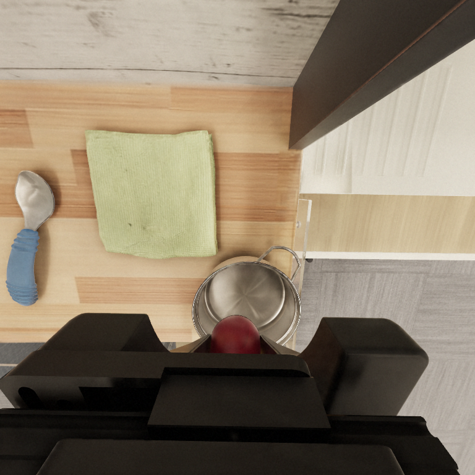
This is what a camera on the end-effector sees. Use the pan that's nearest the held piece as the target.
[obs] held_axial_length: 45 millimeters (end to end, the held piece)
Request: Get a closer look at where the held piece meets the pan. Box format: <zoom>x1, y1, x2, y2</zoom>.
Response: <zoom>90, 160, 350, 420</zoom>
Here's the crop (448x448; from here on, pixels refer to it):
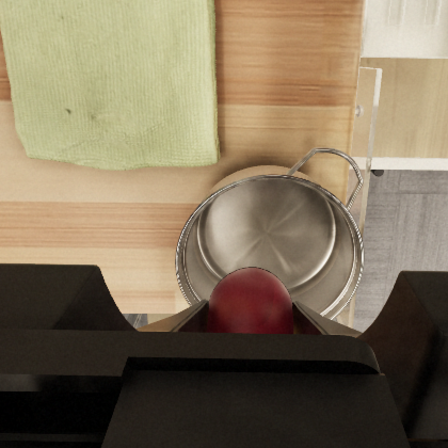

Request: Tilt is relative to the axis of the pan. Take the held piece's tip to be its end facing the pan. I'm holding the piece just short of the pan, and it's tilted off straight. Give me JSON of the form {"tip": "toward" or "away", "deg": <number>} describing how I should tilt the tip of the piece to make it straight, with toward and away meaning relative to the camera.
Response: {"tip": "toward", "deg": 13.2}

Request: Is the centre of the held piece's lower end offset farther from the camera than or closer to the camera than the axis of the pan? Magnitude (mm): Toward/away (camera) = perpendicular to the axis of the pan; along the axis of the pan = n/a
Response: 16.1 mm farther

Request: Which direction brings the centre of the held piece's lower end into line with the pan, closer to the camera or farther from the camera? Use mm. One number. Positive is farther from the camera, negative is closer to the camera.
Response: -16.1

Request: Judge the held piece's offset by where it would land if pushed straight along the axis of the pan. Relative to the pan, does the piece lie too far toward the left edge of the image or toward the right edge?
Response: It lies too far toward the left edge.

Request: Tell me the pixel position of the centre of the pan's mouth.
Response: [270, 265]

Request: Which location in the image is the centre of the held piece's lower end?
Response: [249, 309]

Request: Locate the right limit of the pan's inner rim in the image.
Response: [362, 260]

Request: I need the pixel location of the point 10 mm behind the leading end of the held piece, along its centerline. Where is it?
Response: [249, 321]

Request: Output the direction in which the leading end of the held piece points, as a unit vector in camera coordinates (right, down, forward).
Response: [0.00, -0.01, 1.00]

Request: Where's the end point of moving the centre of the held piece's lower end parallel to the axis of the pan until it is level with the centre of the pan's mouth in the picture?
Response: [249, 292]
